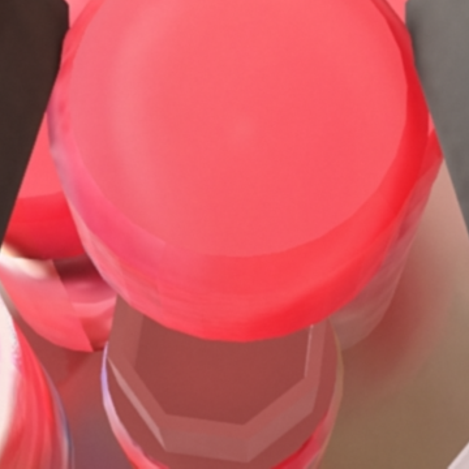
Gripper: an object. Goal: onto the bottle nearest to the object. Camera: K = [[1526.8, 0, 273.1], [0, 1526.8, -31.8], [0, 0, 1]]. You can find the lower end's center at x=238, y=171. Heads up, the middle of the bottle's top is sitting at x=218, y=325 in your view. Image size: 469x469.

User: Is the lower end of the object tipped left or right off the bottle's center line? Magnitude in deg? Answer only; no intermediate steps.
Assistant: 0°

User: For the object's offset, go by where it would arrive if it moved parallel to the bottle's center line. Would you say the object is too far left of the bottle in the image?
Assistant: No

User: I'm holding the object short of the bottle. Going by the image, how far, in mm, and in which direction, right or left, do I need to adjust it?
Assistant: 2.2 mm, left

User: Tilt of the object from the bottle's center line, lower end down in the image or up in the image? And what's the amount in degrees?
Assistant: 0°

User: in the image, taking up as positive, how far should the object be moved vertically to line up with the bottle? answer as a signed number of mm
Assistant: -5.8 mm
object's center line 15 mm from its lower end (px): x=238, y=111
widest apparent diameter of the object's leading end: 338 px
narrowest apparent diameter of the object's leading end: 323 px
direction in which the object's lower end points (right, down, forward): [-0.02, 0.43, 0.90]

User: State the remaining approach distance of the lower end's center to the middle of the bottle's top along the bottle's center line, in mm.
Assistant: Can't tell exactly when looking along the axis: about 24 to 41 mm. A look from the side would settle it.
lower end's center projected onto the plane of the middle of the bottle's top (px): x=240, y=270
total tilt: 0°
